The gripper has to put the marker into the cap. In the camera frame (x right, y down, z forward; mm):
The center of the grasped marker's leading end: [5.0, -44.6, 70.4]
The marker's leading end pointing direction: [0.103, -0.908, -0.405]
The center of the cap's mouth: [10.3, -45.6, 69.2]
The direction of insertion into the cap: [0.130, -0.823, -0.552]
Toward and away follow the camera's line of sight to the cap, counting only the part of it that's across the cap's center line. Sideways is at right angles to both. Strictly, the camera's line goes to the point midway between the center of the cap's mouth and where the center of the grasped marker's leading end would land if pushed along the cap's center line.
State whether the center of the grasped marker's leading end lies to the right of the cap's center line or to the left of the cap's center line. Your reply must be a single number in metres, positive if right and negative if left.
-0.005

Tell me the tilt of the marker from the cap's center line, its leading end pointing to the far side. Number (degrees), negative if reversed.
10

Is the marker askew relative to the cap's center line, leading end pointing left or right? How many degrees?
left, 2 degrees
